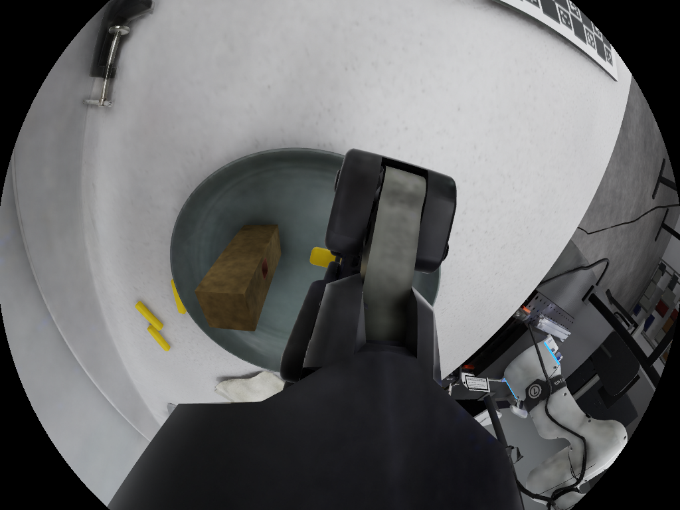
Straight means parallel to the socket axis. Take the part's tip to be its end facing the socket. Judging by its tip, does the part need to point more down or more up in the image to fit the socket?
down
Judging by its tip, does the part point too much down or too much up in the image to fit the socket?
up
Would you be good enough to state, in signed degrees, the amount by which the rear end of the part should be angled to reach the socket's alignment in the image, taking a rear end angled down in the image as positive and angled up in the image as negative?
-12.6°
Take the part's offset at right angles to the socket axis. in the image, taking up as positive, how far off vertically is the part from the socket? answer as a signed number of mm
+9.6 mm
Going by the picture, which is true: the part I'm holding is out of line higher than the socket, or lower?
higher
